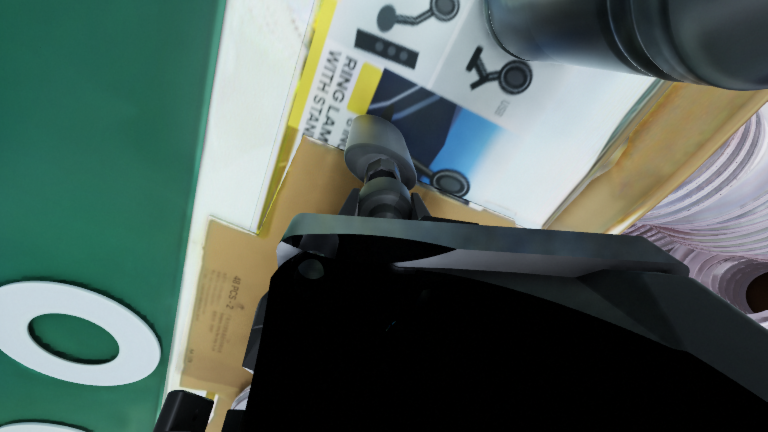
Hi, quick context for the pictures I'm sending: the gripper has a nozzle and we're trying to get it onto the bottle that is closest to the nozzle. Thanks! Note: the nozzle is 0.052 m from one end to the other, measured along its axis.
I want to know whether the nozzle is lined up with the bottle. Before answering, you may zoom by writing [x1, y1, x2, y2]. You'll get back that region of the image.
[340, 140, 440, 240]
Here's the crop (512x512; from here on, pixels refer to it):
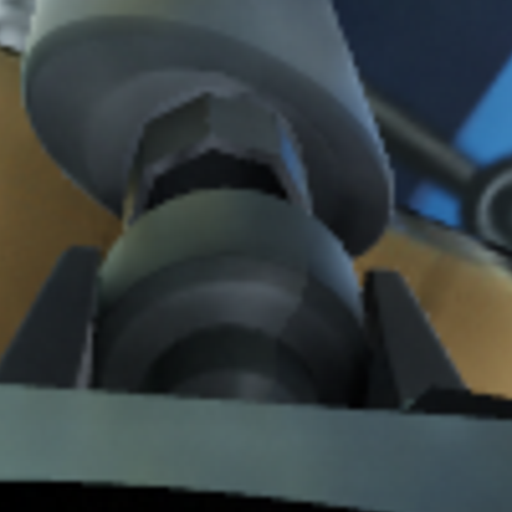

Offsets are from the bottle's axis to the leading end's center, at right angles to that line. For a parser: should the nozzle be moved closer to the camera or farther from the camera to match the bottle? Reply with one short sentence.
It should be moved farther from the camera.

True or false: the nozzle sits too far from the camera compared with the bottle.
False
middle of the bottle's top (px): [218, 225]
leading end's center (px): [227, 310]
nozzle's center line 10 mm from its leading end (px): [228, 360]
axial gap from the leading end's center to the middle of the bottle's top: 23.5 mm
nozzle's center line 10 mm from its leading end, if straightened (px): [231, 361]
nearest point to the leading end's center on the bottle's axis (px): [227, 324]
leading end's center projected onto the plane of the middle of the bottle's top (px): [218, 212]
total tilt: 2°
